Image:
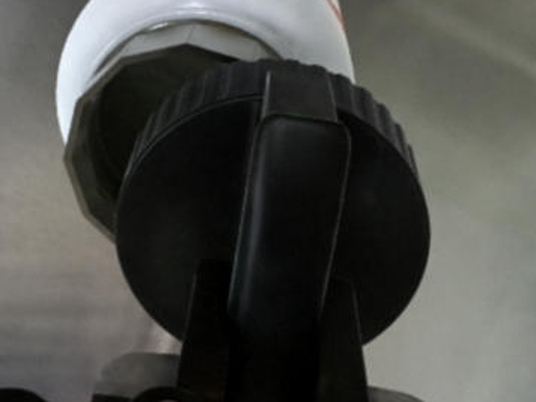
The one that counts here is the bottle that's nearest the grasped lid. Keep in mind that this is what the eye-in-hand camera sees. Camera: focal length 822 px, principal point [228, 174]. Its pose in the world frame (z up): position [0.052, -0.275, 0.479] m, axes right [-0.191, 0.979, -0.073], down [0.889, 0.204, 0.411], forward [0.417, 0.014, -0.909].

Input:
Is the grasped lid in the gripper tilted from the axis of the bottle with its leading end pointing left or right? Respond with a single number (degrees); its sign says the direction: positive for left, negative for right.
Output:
1
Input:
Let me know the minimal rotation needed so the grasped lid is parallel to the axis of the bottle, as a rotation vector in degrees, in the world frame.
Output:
[1, -1, 0]
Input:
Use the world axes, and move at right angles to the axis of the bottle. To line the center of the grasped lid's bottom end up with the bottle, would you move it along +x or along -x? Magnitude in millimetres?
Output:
2 mm +x
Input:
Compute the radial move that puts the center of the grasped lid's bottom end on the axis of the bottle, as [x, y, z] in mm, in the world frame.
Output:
[1.6, -21.8, 0.0]
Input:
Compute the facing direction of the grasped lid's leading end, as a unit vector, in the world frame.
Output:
[-0.01, -0.01, -1.00]
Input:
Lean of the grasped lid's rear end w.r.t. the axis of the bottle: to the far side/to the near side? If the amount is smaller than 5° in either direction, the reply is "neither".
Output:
neither
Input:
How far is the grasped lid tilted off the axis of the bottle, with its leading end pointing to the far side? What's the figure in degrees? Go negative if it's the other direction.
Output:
-1
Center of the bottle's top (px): [186, 165]
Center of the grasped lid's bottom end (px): [272, 197]
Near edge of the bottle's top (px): [204, 45]
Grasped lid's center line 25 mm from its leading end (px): [270, 250]
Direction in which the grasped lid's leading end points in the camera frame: [0.06, -0.43, 0.90]
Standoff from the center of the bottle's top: 11 mm
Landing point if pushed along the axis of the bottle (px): [273, 177]
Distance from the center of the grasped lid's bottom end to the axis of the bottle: 22 mm
